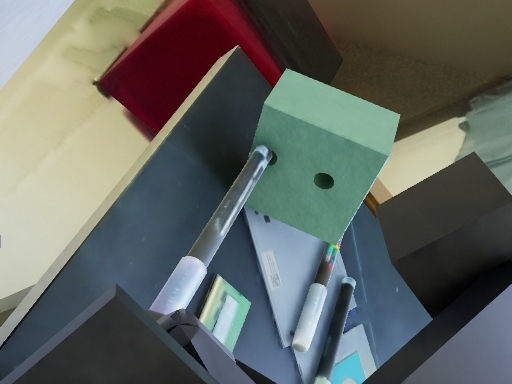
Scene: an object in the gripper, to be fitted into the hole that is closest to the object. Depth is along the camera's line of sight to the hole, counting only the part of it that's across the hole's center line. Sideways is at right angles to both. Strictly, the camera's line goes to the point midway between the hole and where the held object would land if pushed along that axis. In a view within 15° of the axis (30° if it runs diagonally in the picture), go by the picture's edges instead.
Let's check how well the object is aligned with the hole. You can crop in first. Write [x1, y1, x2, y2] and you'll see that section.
[200, 120, 300, 220]
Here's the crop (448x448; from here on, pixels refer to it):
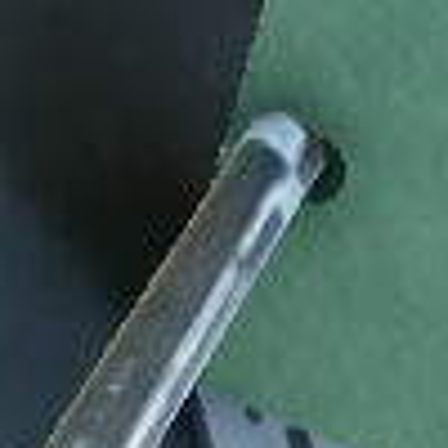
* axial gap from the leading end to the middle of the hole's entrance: 3.1 mm
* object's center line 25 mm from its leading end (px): (220, 253)
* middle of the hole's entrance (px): (301, 165)
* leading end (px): (286, 144)
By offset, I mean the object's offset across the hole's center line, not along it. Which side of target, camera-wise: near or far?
Near.
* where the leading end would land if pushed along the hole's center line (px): (294, 131)
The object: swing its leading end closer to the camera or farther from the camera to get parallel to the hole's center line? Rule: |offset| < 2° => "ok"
closer
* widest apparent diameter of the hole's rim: 96 px
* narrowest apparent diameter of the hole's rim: 70 px
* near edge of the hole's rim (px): (319, 134)
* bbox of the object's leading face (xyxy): [247, 109, 326, 179]
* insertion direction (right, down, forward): [0.34, -0.64, 0.69]
